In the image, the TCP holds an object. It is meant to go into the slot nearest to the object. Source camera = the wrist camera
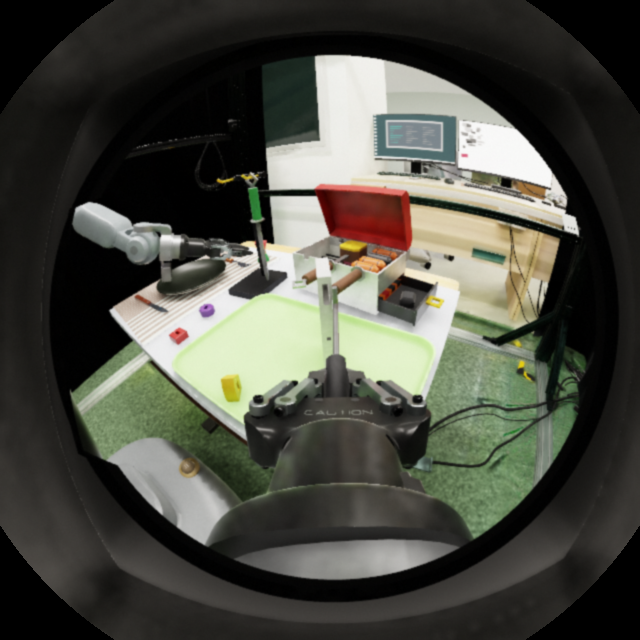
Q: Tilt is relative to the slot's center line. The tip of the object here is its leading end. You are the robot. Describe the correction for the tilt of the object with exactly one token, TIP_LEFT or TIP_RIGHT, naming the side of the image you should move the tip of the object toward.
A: TIP_LEFT
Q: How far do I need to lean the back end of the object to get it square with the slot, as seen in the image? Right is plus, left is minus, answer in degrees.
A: 5°
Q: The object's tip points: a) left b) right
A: b
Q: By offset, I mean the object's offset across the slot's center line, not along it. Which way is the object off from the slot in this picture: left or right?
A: right
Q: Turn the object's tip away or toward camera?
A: away
